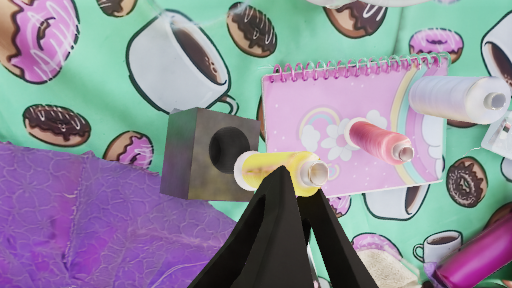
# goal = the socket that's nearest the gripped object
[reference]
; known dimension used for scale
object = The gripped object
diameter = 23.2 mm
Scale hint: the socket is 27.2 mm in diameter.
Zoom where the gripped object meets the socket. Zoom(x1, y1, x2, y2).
zoom(170, 80, 370, 280)
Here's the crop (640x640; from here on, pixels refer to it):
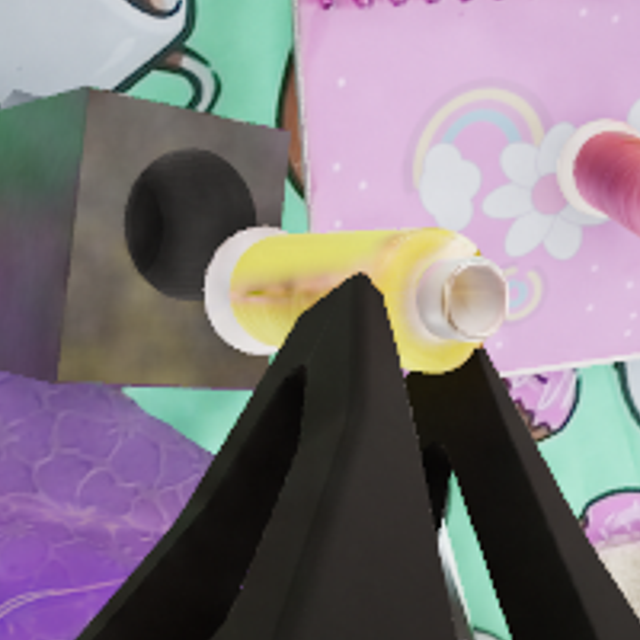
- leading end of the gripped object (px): [262, 290]
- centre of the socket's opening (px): [193, 224]
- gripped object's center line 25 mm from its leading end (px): [329, 293]
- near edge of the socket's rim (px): [124, 222]
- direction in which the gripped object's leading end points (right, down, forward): [-0.44, 0.05, 0.90]
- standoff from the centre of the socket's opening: 3.5 mm
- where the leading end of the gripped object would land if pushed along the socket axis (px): [251, 289]
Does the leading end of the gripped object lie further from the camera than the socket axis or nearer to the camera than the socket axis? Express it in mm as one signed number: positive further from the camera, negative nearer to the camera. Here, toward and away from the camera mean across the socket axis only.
12.6
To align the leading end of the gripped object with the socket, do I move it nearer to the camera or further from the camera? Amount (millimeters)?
12.6 mm nearer
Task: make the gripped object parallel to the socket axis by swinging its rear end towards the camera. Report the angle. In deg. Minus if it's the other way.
-10
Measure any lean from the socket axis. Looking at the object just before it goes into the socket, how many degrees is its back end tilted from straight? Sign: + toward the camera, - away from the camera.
+10°
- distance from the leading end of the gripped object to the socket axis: 17.1 mm
